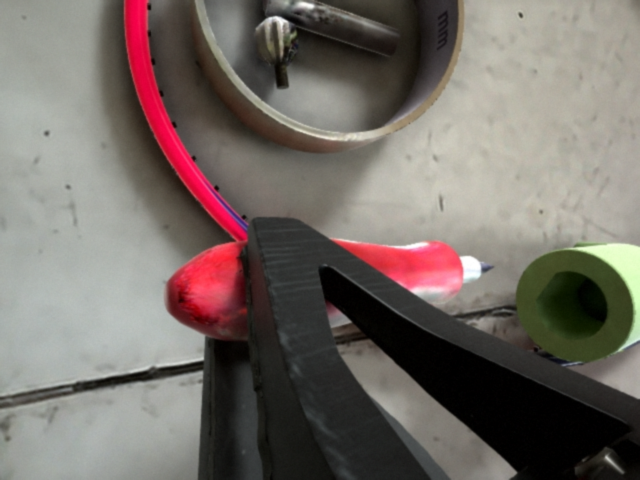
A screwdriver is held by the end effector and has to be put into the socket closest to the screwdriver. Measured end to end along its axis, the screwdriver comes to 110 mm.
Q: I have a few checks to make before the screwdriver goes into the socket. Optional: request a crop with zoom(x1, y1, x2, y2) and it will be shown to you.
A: zoom(340, 150, 640, 450)
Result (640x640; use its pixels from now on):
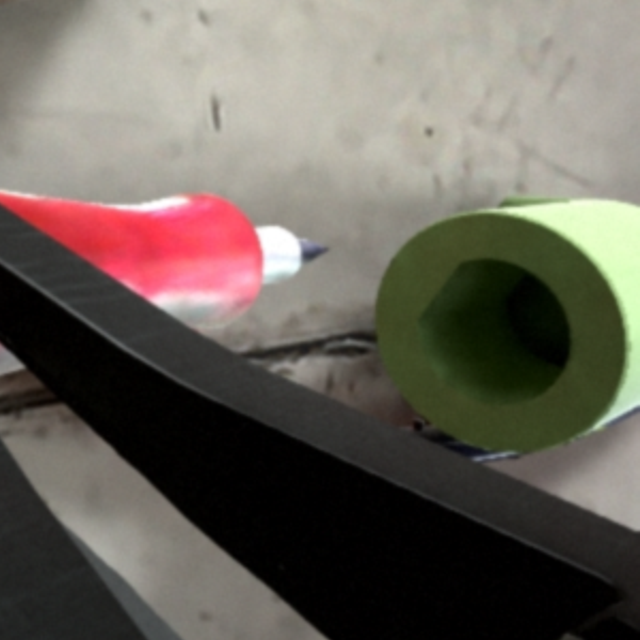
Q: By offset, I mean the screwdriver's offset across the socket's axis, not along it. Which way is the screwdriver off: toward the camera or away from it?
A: Away from the camera, 15.4 mm.
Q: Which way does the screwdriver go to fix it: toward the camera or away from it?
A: Toward the camera, 15.4 mm.
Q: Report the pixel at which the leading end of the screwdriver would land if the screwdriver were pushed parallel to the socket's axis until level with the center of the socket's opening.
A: (362, 245)
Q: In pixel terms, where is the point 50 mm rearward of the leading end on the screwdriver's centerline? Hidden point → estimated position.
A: (115, 268)
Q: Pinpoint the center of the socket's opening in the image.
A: (489, 331)
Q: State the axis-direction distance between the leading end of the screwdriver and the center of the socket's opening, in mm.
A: 10.1 mm
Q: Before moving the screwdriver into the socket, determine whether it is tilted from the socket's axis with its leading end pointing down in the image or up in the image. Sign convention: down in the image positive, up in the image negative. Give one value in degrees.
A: 1
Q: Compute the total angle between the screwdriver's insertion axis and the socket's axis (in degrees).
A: 1°
